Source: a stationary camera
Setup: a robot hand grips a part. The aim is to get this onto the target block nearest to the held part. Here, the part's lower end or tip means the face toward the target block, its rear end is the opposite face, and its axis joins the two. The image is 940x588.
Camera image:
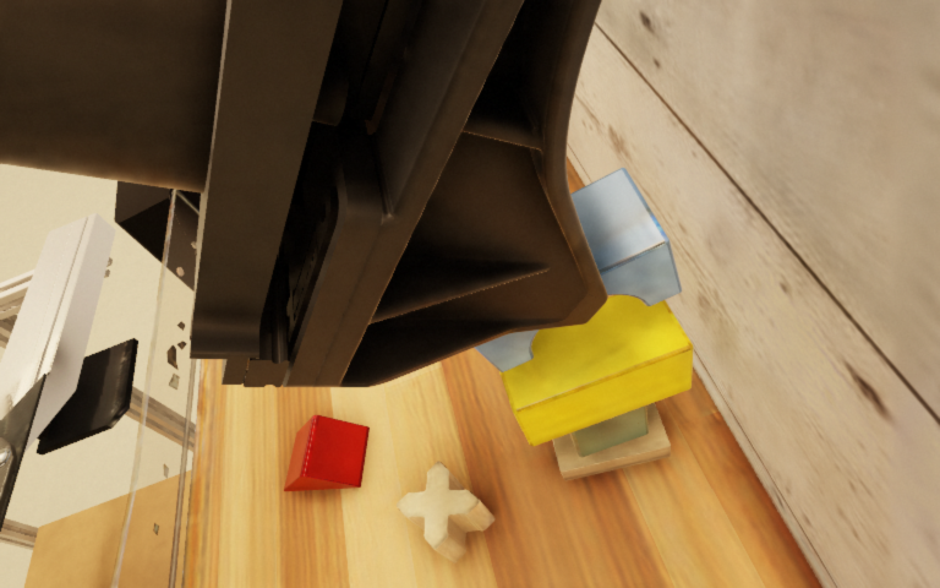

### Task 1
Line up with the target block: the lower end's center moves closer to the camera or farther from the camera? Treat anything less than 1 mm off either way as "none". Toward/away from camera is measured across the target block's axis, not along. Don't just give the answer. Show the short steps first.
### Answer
Lower end at [572, 297], target block at [585, 343]
Gap along the axis ≈ 12.7 mm
Pushed straight on, it lands at [577, 318]
Its miss has a component of 25.9 px farther from the camera
Scale that way ≈ 2.56 px/mm
Offset = 25.9 / 2.56 = 10.1 mm
Final answer: Closer
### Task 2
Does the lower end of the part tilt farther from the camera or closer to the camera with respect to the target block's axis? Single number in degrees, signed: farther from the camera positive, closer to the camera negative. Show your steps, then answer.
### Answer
Lower end at [572, 297]
10 mm back along its center line: [563, 282]
If it were straight, that would be at [568, 278]
The difference has a component of 2.3 px closer to the camera
At about 2.59 px/mm, that's 2.3 / 2.59 = 0.9 mm
Its rear end leans asin(0.9 / 10) = 5° that way, so its lower end points farther from the camera
Final answer: 5
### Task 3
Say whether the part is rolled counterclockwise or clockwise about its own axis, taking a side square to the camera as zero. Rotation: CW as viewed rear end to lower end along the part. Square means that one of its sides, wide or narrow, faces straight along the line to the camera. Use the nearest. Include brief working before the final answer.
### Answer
Across its lower end, its midline runs from [489, 336] to [662, 255]
Square to the camera, that would run from [492, 344] to [656, 247]
So it's rolled about 6° clockwise
Final answer: Clockwise
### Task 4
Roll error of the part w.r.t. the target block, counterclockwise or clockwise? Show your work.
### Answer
Across its lower end, its midline runs from [489, 336] to [662, 255]
Matched to the target block, that would run from [490, 338] to [660, 253]
So it's rolled about 2° clockwise
Final answer: Clockwise
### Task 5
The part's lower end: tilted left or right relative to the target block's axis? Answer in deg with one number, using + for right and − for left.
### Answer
9
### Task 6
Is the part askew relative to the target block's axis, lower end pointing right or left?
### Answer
Right
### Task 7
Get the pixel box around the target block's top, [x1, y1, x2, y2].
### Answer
[488, 277, 696, 415]
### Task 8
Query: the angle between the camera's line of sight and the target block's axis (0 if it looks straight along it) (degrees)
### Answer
31 degrees
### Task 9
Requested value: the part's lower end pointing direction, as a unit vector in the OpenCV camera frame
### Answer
[0.42, 0.46, 0.78]
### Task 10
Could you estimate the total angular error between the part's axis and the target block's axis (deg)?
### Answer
11 degrees
